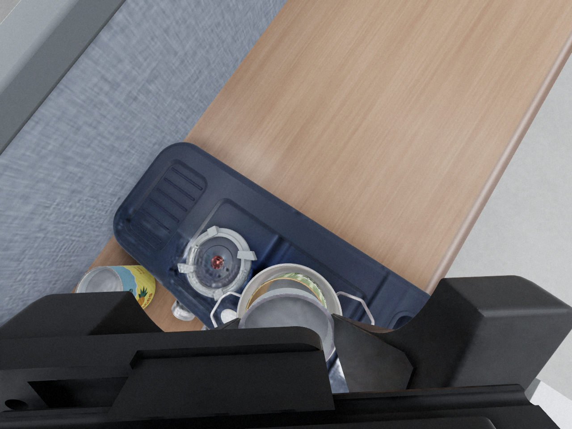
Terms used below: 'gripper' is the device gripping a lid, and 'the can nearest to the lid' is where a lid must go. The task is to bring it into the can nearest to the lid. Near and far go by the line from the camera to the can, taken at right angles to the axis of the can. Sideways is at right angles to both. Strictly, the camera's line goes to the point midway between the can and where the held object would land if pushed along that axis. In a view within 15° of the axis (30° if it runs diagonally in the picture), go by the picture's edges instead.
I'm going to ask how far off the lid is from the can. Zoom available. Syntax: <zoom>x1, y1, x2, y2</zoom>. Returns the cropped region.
<zoom>180, 230, 360, 410</zoom>
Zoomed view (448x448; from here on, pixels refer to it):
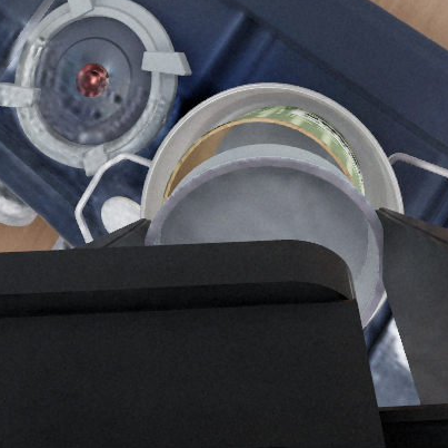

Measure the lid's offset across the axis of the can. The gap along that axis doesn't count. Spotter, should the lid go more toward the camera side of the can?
No

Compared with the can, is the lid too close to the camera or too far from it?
Too close

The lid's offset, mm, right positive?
3.2 mm

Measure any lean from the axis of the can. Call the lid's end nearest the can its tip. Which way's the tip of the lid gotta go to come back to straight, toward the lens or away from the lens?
Away

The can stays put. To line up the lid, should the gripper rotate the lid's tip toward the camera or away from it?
Rotate the tip 15° away from the camera.

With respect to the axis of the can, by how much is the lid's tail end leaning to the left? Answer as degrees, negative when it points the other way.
-20

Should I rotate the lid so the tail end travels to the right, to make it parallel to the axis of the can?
no

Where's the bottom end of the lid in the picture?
(264, 239)

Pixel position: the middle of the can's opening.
(259, 225)

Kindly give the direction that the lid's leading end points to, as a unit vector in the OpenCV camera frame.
[-0.03, -0.20, 0.98]

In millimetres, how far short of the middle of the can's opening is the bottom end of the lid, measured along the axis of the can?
14.2 mm

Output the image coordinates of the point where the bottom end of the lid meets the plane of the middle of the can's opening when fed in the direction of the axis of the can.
(272, 225)
